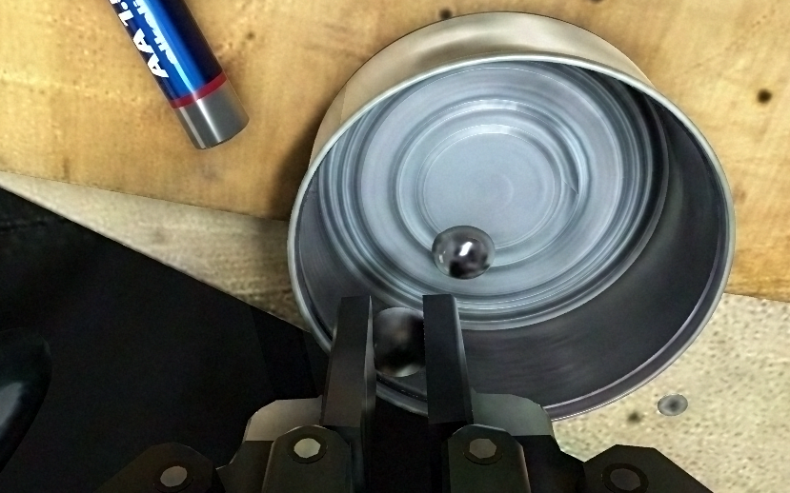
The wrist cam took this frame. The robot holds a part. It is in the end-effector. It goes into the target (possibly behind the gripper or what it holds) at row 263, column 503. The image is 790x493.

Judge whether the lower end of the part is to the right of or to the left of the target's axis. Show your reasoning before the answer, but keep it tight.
Leading end at [398, 339], target at [503, 263]
Gap along the axis ≈ 5.6 mm
Pushed straight in, it lands at [398, 323]
Its miss has a component of 110.9 px left
Scale that way ≈ 4.98 px/mm
Offset = 110.9 / 4.98 = 22.3 mm
=> left
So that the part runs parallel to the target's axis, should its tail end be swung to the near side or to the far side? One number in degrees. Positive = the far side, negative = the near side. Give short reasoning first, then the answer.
If it were straight, the part would be seen about 37° from end-on
It's seen about 26° from end-on
Its tail end leans 37 - 26 = 11° to the near side, so its leading end points to the far side
=> 11
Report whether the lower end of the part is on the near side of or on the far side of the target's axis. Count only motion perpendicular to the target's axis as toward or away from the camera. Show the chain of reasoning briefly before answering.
Leading end at [398, 339], target at [503, 263]
Gap along the axis ≈ 5.6 mm
Pushed straight in, it lands at [398, 323]
Its miss has a component of 51.0 px to the far side
Scale that way ≈ 4.11 px/mm
Offset = 51.0 / 4.11 = 12.4 mm
=> far side
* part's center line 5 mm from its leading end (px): [397, 351]
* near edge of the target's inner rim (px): [490, 60]
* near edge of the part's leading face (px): [394, 306]
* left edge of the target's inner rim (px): [295, 281]
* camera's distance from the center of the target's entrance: 16.1 cm
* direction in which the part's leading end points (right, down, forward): [0.10, -0.27, 0.96]
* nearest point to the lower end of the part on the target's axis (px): [507, 279]
